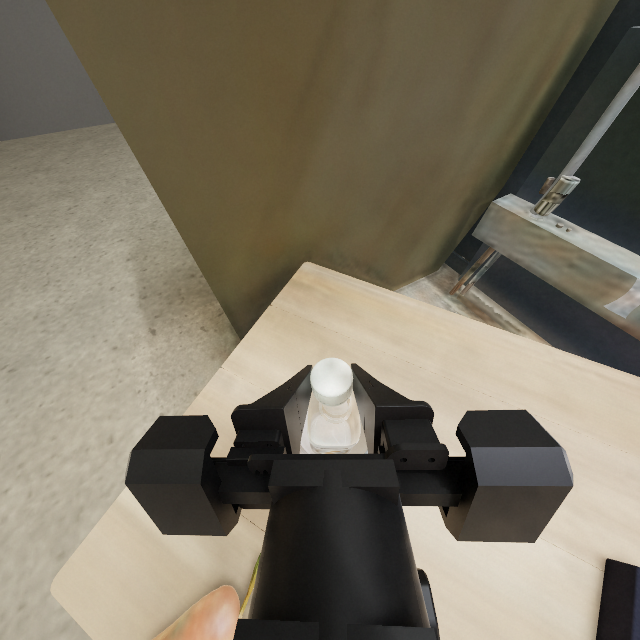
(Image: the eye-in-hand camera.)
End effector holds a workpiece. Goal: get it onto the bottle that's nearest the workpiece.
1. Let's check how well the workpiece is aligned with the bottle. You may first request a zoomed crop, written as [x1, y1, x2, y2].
[290, 340, 390, 440]
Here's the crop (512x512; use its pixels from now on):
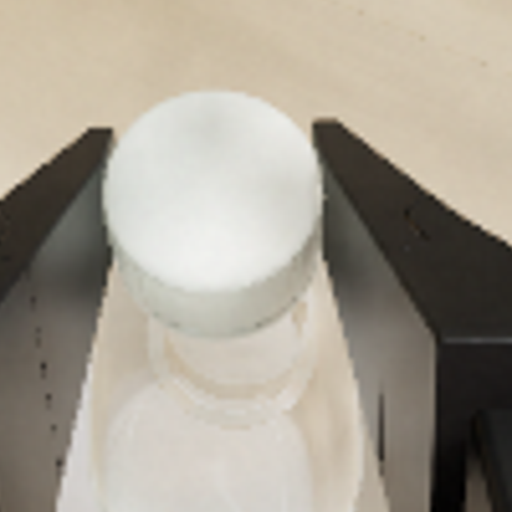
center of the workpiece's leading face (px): (217, 238)
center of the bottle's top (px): (237, 305)
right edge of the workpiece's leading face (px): (321, 253)
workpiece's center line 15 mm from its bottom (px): (212, 195)
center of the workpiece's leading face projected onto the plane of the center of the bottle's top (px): (214, 264)
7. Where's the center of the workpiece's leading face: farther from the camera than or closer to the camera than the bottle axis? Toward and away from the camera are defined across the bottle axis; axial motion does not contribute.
farther
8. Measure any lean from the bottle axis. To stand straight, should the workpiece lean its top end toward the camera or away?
toward
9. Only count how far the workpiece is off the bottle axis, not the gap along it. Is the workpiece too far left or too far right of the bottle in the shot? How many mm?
Left, 4.8 mm
